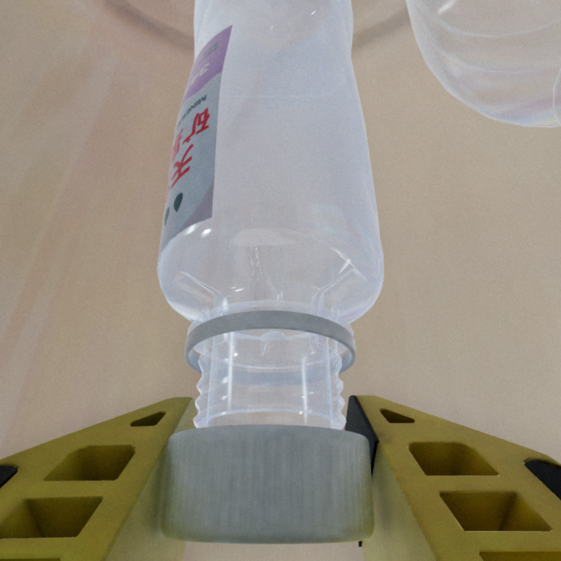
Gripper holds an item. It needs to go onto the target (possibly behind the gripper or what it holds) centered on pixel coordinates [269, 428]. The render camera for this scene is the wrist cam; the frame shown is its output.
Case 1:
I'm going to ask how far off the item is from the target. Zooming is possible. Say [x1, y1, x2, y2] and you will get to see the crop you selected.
[100, 271, 390, 561]
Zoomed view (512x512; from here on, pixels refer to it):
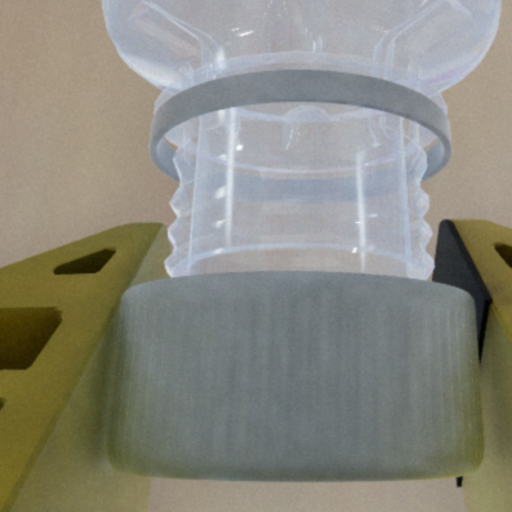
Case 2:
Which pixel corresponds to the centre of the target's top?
(299, 278)
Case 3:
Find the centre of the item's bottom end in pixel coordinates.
(298, 301)
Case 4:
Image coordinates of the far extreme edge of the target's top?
(299, 302)
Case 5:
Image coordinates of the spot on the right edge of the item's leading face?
(470, 303)
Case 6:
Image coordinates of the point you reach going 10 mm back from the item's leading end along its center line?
(296, 413)
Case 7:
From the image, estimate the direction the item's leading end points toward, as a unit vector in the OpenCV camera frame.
[0.01, -0.88, 0.47]
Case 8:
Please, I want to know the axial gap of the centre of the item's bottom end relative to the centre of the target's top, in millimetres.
2.9 mm
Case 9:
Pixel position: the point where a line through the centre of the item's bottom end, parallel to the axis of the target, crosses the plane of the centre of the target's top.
(298, 271)
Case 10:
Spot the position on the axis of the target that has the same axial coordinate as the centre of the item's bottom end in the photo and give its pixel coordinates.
(299, 307)
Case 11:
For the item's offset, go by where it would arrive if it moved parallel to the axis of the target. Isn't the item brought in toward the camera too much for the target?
Yes
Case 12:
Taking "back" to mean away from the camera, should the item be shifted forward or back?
back
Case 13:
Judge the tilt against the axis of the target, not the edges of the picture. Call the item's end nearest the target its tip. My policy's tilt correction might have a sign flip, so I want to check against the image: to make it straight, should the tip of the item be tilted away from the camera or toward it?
The tip should be tilted away from the camera.
